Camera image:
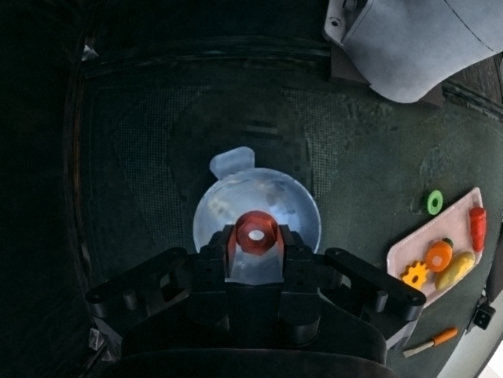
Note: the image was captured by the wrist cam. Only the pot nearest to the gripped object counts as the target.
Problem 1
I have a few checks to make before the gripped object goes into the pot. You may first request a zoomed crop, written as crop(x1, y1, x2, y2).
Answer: crop(140, 60, 380, 300)
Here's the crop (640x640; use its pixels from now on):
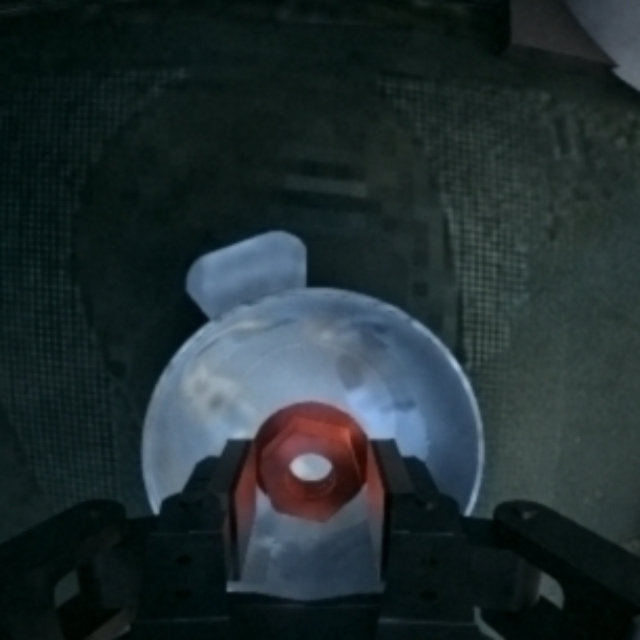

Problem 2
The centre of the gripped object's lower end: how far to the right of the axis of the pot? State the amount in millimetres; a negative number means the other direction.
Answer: -1

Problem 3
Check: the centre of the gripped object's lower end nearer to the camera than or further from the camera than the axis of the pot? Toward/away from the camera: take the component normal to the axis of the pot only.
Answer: Nearer

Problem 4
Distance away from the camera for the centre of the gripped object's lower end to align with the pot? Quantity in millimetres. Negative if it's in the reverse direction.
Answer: +12
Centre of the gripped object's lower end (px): (311, 459)
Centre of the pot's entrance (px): (313, 465)
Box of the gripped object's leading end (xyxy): [250, 401, 371, 513]
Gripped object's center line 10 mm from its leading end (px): (310, 473)
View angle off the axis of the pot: 18°
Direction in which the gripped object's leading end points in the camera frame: [0.03, -0.18, 0.98]
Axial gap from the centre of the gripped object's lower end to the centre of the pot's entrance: 31 mm
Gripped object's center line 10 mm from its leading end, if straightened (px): (311, 470)
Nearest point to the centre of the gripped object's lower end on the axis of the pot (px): (315, 499)
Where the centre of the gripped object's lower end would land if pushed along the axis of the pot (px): (309, 430)
